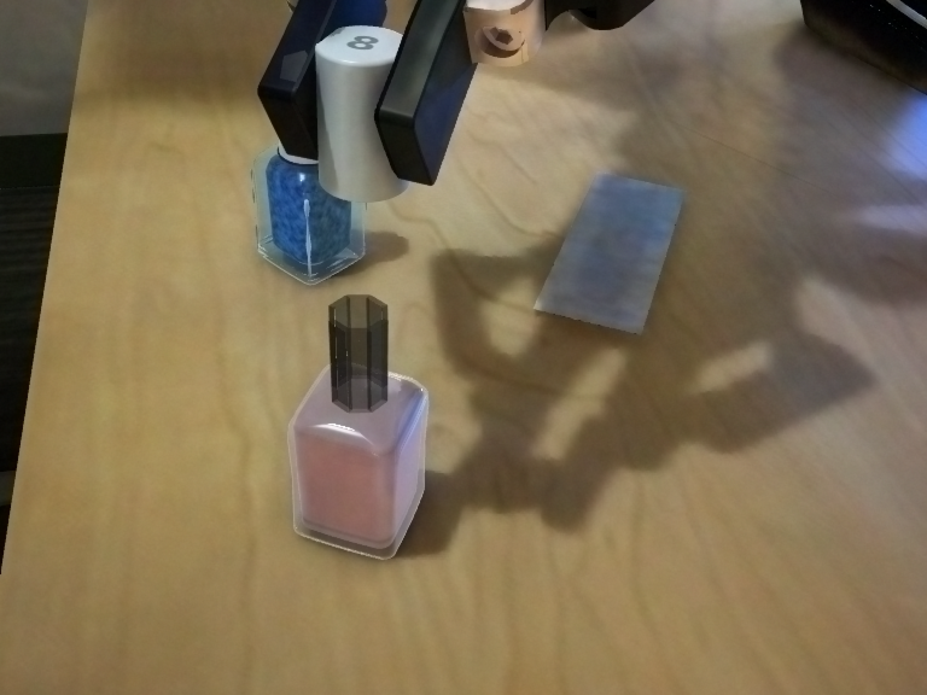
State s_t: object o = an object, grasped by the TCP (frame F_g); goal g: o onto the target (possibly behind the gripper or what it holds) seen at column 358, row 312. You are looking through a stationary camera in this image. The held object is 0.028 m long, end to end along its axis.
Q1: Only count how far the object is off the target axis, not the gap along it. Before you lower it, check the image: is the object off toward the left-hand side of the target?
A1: No

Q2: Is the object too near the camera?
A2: No

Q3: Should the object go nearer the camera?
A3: Yes
